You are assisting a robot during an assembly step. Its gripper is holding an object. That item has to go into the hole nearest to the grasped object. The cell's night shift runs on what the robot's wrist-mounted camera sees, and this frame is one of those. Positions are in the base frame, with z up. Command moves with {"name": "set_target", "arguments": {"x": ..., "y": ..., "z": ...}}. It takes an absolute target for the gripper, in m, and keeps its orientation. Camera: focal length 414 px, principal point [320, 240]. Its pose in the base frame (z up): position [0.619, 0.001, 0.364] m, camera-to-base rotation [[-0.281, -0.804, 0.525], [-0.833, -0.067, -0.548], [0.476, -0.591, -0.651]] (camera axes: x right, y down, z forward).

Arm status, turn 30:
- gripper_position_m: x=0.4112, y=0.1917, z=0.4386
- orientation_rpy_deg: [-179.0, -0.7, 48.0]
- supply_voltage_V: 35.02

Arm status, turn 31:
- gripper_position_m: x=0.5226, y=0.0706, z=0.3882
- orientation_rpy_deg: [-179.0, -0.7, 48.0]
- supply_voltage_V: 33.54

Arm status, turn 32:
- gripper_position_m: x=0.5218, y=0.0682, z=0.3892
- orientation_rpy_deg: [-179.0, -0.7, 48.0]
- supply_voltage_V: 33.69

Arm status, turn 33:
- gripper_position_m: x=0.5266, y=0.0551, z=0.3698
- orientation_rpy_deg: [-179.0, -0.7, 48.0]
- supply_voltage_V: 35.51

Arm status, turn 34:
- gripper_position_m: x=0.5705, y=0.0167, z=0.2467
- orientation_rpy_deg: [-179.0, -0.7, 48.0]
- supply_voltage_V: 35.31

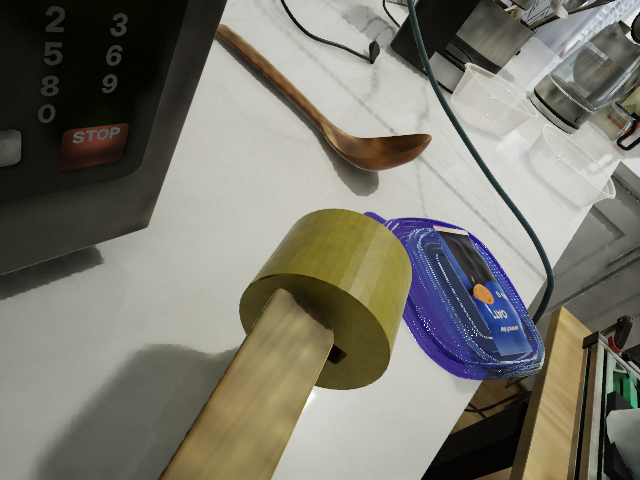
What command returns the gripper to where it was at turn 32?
{"name": "set_target", "arguments": {"x": 0.5218, "y": 0.0682, "z": 0.3892}}
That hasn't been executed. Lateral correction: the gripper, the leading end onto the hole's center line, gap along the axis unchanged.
{"name": "set_target", "arguments": {"x": 0.5643, "y": 0.0097, "z": 0.2294}}
